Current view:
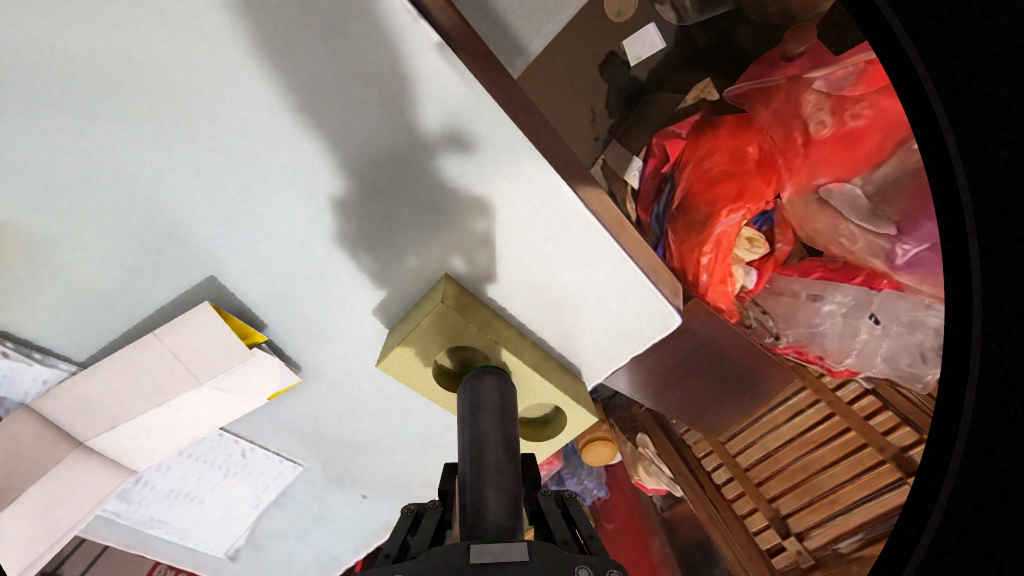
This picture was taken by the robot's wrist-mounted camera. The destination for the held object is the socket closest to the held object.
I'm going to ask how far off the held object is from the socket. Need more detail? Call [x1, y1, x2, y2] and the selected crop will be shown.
[340, 296, 620, 576]
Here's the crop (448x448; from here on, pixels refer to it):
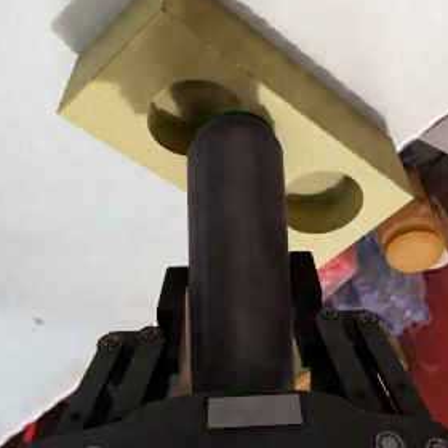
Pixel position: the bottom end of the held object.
(234, 144)
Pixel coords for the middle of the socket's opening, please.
(196, 119)
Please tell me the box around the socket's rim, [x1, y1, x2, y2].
[146, 79, 245, 156]
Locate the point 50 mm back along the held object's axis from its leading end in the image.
(238, 244)
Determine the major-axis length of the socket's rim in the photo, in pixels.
99 px
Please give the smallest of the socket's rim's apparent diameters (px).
77 px
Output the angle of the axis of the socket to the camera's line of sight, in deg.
39.7 degrees
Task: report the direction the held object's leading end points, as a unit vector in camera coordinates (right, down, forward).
[-0.09, -0.43, 0.90]
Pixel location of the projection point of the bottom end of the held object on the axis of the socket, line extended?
(196, 121)
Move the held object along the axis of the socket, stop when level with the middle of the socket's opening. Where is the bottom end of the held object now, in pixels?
(234, 141)
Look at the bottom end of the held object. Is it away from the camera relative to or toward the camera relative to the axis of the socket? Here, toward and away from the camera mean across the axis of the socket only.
Away
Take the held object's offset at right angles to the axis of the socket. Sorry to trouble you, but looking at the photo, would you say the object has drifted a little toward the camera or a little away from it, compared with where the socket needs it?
away
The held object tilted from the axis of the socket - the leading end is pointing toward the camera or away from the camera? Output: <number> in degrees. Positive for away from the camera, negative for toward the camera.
+1.2
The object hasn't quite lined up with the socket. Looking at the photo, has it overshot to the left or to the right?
It has overshot to the right.
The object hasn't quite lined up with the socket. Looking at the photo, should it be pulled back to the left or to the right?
It should be pulled back to the left.
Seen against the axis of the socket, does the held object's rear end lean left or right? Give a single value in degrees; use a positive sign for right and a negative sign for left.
-0.1
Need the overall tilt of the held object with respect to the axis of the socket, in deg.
1.2 degrees
